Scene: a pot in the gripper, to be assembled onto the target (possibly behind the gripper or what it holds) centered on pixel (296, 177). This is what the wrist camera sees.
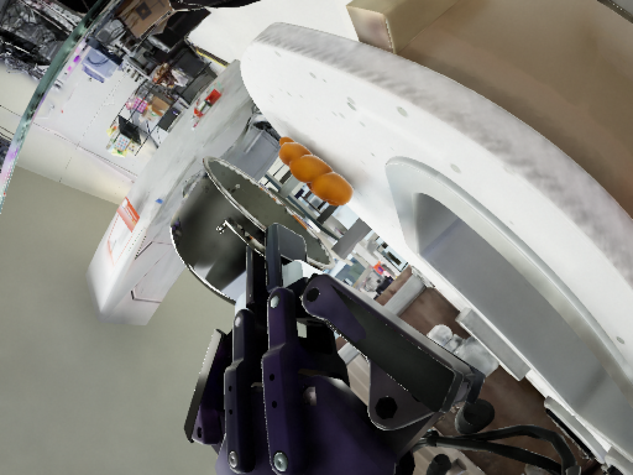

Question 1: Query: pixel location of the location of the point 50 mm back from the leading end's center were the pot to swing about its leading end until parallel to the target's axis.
(233, 254)
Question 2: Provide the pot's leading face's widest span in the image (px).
170 px
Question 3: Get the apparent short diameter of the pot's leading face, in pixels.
32 px
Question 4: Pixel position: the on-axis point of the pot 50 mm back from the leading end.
(234, 254)
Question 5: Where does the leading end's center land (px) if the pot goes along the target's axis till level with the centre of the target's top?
(298, 179)
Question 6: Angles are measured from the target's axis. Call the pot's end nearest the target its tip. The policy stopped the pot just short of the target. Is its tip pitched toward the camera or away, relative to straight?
Its tip is pitched toward the camera.
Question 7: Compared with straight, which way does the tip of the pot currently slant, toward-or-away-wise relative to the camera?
Toward the camera
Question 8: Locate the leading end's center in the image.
(272, 208)
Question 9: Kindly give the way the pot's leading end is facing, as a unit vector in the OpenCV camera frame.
[0.66, -0.73, -0.15]
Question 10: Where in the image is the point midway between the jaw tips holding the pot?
(278, 242)
